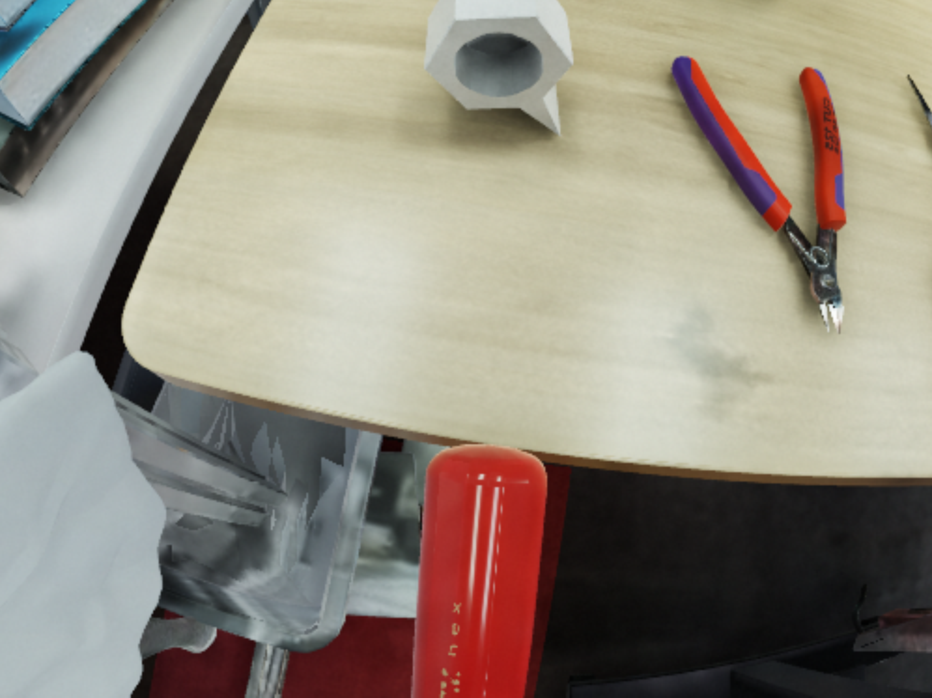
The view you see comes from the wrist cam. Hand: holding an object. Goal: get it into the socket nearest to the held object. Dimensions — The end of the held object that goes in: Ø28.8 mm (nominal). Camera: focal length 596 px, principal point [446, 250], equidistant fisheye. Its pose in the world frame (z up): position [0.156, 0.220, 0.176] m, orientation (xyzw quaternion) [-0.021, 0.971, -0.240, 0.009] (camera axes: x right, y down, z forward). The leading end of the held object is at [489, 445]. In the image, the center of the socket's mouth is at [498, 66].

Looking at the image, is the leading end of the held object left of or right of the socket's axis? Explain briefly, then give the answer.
Leading end at [489, 445], socket at [498, 66]
Gap along the axis ≈ 120.0 mm
Pushed straight in, it lands at [489, 65]
Its miss has a component of 9.3 px left
Scale that way ≈ 3.03 px/mm
Offset = 9.3 / 3.03 = 3.1 mm
=> Left

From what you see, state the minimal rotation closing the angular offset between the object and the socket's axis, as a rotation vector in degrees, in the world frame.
[15, 0, 2]

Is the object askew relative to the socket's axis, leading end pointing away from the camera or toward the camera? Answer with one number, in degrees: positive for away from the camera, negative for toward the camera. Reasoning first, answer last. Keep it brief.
If it were straight, the object would be seen about 81° from end-on
It's seen about 96° from end-on
Its tail end leans 96 - 81 = 15° away from the camera, so its leading end points toward the camera
=> -15

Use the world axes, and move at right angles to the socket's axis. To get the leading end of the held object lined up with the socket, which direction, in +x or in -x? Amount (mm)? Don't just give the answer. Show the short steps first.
Move right ≈ 3.1 mm, along [-1.00, -0.01, 0.07]
Move away from the camera ≈ 0.3 mm, along [-0.07, 0.00, -1.00]
x: 3.1 × -1.0 + 0.3 × -0.07 = -3.1 mm
=> 3.1 mm -x

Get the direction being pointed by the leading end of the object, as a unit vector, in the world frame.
[-0.03, -0.97, 0.26]

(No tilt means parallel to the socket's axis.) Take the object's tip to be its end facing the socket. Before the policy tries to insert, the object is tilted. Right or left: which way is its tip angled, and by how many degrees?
Right, 3 degrees
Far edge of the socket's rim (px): [499, 96]
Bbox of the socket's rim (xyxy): [453, 32, 543, 96]
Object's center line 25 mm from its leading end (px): [481, 546]
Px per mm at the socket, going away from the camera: 2.1
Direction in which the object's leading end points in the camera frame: [0.07, -0.97, 0.22]
